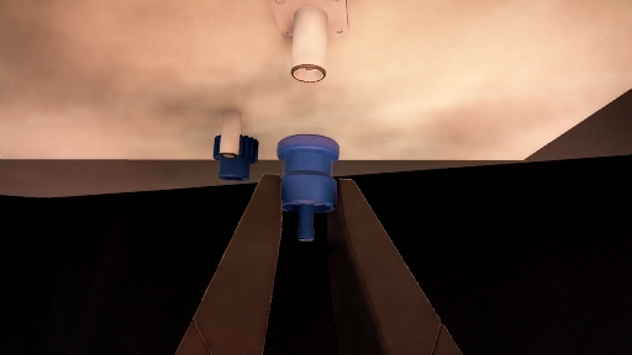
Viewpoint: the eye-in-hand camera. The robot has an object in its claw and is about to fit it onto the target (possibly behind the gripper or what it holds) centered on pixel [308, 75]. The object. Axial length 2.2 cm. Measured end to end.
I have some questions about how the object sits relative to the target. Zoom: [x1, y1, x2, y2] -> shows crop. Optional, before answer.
[200, 20, 460, 280]
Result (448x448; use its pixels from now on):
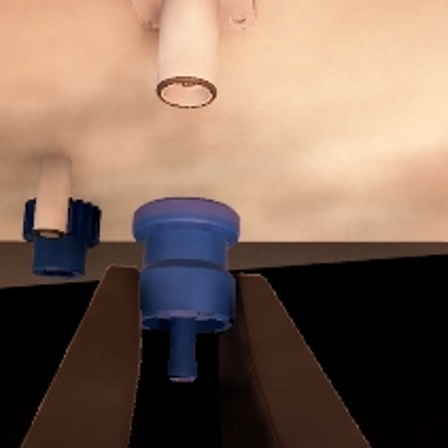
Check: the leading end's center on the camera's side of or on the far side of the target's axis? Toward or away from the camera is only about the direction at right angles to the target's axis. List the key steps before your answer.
Leading end at (186, 216), target at (186, 95)
Gap along the axis ≈ 16.7 mm
Pushed straight on, it lands at (191, 101)
Its miss has a component of 5.8 px away from the camera
Scale that way ≈ 3.38 px/mm
Offset = 5.8 / 3.38 = 1.7 mm
Answer: far side
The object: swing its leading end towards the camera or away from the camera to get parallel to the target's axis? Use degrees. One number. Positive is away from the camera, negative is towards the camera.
-4
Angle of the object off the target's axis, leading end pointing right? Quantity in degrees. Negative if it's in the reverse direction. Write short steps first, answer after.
Leading end at (186, 216)
20 mm back along its center line: (182, 365)
If it were straight, that would be at (180, 366)
The difference has a component of 1.6 px right
At about 7.9 px/mm, that's 1.6 / 7.9 = 0.2 mm
Its tail end leans asin(0.2 / 20) = 1° that way, so its leading end points left
Answer: -1
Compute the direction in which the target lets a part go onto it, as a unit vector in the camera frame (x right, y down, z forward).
[0.04, -0.98, 0.21]
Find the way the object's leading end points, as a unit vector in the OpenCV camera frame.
[0.02, -0.96, 0.27]
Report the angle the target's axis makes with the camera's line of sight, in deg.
63°
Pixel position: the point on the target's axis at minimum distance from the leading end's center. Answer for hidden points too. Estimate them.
(181, 211)
